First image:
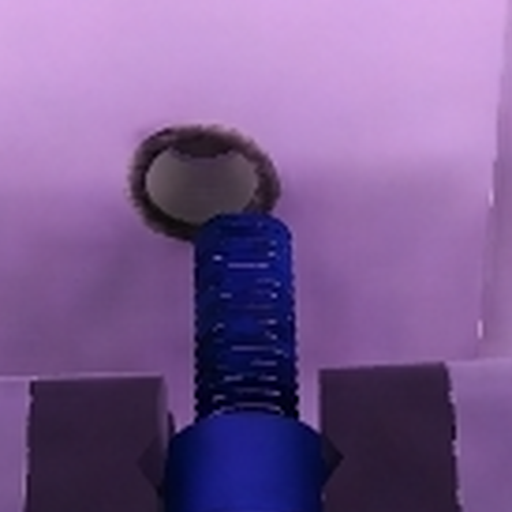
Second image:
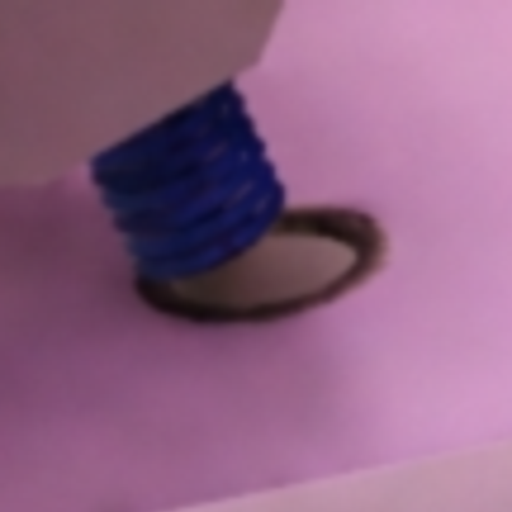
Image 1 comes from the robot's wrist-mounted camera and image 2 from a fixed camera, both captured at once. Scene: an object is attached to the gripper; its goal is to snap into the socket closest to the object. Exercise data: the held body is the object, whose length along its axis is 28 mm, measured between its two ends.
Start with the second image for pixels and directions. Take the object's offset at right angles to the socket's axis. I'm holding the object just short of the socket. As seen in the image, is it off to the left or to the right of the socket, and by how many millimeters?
To the left, 2 mm
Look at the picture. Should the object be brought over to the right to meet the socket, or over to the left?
right
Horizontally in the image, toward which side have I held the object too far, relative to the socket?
The left.
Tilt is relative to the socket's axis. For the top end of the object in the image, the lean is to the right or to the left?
left
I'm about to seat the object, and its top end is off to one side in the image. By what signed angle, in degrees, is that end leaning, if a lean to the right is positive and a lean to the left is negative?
-13°
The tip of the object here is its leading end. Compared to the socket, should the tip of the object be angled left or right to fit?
Left.
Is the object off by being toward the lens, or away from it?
Toward the lens, 4 mm.
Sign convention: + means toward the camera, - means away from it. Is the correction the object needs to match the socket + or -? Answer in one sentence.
The correction is -.
